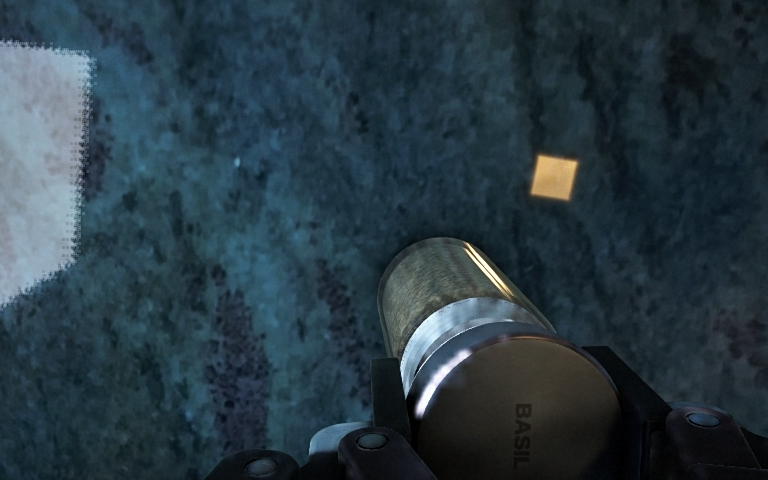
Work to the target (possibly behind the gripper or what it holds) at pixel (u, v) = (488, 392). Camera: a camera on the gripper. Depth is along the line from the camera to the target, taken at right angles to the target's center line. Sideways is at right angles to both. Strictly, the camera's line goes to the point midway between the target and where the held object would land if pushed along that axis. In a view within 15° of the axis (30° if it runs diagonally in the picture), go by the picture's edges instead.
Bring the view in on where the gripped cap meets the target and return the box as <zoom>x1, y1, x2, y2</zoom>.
<zoom>330, 170, 640, 480</zoom>
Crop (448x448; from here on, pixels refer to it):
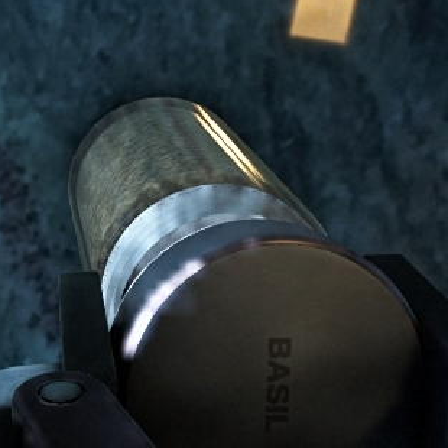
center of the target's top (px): (229, 321)
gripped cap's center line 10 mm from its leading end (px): (268, 388)
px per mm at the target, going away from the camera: 5.6
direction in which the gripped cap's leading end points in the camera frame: [-0.09, -0.09, 0.99]
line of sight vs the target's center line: 26.4°
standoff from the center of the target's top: 14.3 mm
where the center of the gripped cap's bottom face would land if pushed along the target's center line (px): (230, 324)
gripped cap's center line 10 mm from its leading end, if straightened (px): (265, 395)
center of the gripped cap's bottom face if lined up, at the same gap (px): (248, 360)
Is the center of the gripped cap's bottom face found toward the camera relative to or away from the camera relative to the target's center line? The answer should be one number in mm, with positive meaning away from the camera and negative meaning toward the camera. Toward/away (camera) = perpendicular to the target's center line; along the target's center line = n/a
0.5
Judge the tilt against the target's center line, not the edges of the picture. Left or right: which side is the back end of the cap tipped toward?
Right
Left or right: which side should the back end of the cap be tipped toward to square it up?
Left
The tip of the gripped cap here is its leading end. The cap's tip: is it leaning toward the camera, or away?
away
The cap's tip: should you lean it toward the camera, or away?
toward
